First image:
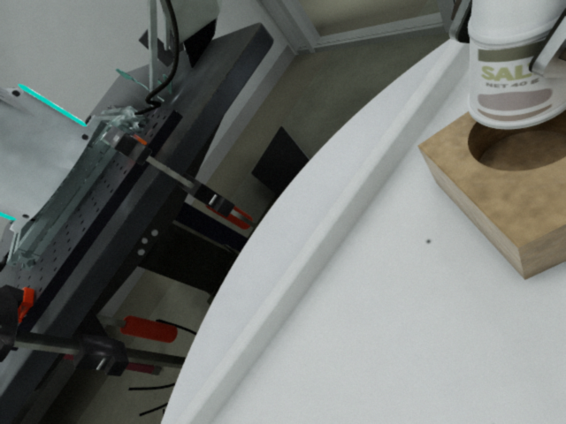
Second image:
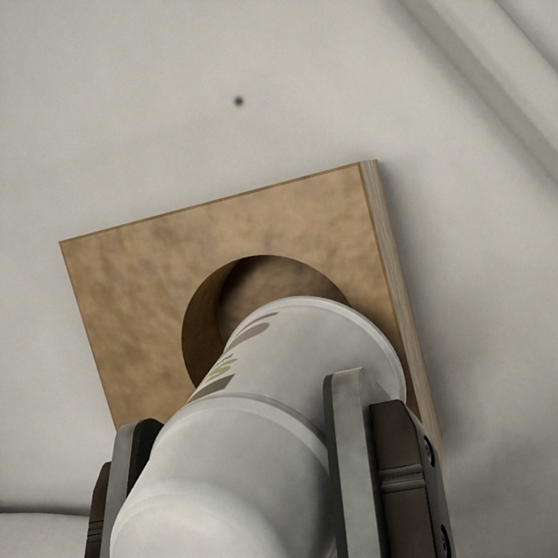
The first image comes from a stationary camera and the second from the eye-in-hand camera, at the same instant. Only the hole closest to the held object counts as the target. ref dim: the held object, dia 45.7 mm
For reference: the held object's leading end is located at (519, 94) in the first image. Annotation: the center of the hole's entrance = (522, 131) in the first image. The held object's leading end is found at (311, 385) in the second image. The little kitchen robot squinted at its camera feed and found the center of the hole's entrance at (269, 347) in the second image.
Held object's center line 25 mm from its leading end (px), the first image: (520, 54)
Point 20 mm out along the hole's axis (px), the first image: (519, 105)
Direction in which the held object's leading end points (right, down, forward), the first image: [0.55, 0.44, 0.71]
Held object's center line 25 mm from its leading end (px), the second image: (281, 434)
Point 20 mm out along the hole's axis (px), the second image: (248, 372)
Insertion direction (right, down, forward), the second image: [0.24, -0.19, 0.95]
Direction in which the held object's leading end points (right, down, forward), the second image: [0.29, -0.25, 0.92]
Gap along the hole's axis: 1.3 cm
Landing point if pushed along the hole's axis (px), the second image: (320, 369)
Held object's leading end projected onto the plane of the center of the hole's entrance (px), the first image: (520, 110)
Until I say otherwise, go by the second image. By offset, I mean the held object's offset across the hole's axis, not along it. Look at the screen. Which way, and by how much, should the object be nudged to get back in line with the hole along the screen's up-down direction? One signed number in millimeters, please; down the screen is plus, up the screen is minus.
-5 mm
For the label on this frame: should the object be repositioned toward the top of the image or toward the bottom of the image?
Top
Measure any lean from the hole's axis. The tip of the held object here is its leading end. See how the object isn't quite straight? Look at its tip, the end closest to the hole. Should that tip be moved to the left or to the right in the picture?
Left
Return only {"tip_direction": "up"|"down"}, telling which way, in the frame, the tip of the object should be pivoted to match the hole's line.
{"tip_direction": "down"}
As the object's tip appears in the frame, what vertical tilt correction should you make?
Tip tilted down
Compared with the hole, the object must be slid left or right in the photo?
Left
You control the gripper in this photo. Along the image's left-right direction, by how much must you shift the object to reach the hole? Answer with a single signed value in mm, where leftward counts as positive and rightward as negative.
+14 mm
